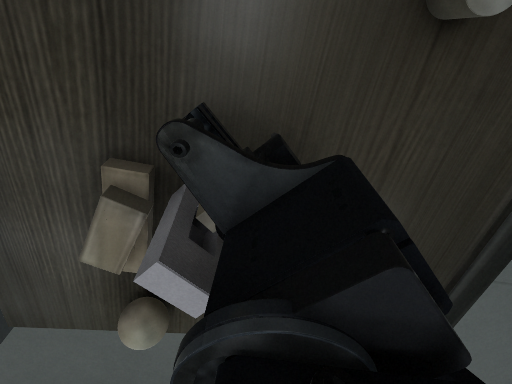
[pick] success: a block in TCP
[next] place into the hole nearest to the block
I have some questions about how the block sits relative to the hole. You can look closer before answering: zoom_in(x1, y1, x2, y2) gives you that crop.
zoom_in(150, 160, 280, 290)
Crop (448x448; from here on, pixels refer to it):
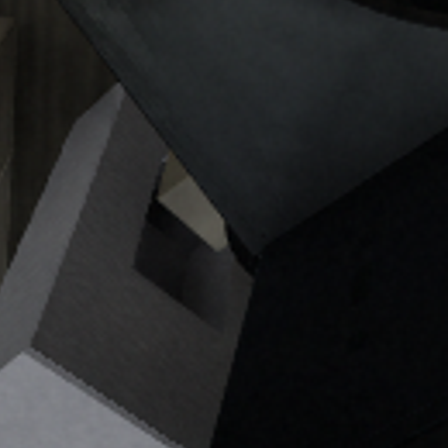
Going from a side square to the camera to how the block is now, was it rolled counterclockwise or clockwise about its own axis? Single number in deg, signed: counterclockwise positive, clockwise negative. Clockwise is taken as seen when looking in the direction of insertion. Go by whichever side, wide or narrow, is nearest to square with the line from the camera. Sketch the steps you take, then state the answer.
Across its leading end, its midline runs from (168, 150) to (225, 202)
Square to the camera, that would run from (173, 143) to (221, 210)
So it's rolled about 24° counterclockwise
Answer: +24
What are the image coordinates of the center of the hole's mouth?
(191, 238)
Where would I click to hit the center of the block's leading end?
(197, 176)
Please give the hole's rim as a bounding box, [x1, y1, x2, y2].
[131, 153, 238, 335]
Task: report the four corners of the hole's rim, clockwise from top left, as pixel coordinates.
(163, 153), (238, 214), (223, 335), (131, 268)
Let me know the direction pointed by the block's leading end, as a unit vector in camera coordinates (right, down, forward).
[-0.79, 0.54, 0.31]
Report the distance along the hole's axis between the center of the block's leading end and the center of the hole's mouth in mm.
8.9 mm
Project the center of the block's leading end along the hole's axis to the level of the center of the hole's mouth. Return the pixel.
(163, 204)
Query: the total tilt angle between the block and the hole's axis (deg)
4°
